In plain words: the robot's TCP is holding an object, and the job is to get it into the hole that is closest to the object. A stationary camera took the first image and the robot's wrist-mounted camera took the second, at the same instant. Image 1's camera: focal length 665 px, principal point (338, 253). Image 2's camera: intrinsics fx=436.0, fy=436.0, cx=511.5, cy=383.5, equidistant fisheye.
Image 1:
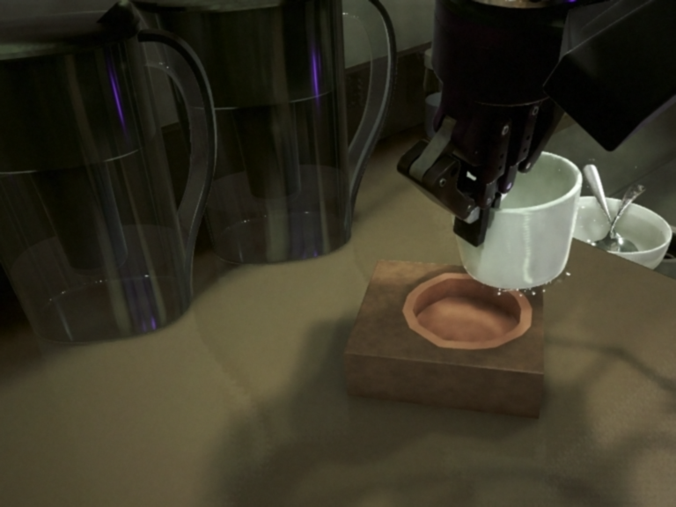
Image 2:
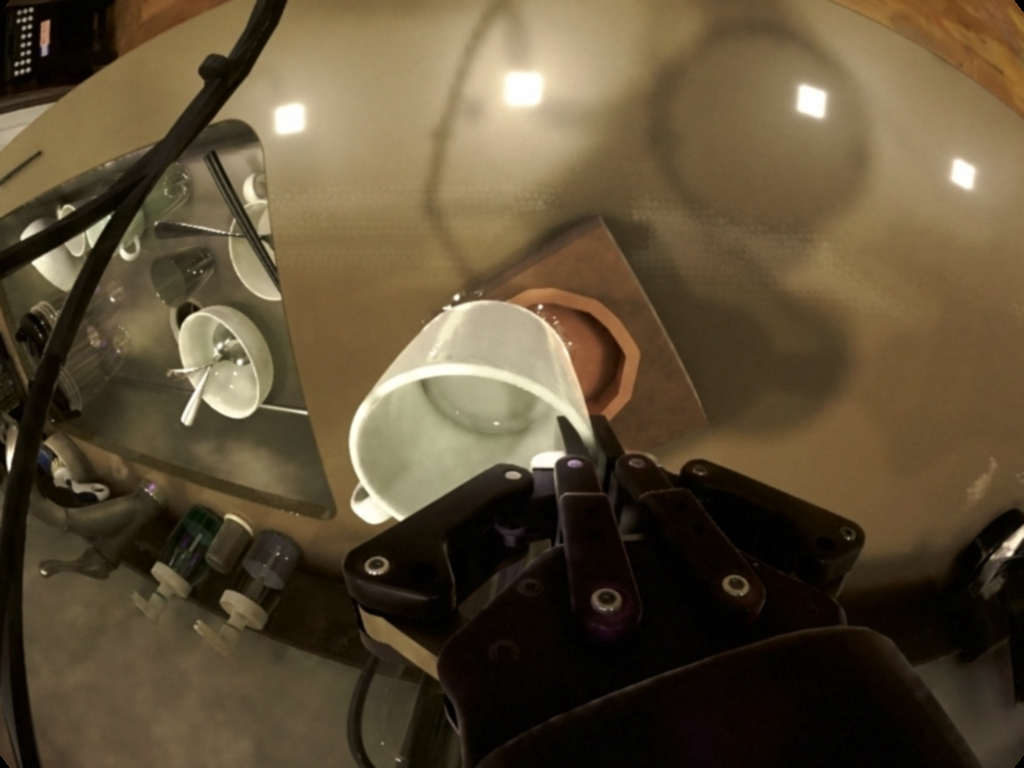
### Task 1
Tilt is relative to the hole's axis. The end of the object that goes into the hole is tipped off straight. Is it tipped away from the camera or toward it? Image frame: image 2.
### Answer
toward
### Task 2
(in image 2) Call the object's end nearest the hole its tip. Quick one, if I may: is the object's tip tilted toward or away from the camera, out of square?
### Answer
Toward
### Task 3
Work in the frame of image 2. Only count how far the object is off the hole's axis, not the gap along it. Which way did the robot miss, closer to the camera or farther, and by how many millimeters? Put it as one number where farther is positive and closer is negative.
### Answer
-15.2 mm
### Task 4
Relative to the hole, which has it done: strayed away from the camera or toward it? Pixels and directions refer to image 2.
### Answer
toward
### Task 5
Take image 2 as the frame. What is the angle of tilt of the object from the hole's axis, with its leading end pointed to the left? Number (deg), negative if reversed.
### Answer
4
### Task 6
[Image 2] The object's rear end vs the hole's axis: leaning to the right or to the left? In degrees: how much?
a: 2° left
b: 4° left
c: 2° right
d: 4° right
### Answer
d
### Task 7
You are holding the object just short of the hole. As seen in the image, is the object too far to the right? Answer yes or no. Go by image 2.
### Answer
No
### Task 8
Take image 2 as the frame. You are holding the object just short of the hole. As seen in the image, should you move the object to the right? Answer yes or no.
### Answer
Yes
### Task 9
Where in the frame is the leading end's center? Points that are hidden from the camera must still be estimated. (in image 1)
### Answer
(512, 263)
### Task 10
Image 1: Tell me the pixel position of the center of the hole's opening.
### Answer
(465, 308)
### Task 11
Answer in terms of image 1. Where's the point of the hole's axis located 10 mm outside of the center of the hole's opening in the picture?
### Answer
(465, 297)
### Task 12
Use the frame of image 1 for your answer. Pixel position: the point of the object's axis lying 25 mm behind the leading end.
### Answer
(512, 234)
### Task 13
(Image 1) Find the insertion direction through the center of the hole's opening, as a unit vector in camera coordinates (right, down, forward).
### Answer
[0.08, 0.85, 0.53]
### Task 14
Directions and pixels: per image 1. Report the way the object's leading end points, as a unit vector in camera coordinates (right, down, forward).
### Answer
[0.15, 0.83, 0.53]
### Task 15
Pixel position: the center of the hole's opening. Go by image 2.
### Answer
(553, 371)
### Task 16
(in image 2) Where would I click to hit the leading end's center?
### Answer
(492, 368)
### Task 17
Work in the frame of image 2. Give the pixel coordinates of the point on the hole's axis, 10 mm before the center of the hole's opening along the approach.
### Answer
(552, 380)
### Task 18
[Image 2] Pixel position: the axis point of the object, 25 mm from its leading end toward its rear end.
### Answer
(486, 399)
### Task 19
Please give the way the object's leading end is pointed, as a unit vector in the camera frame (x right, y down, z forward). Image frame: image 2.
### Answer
[0.07, -0.56, 0.83]
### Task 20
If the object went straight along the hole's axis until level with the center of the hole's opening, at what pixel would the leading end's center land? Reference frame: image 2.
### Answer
(504, 336)
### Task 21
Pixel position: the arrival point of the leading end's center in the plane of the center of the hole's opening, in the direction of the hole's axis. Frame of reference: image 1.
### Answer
(510, 303)
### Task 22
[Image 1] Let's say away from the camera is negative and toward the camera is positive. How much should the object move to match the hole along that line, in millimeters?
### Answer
+10.3 mm
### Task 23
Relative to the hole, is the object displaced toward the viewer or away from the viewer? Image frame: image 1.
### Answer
Away from the viewer
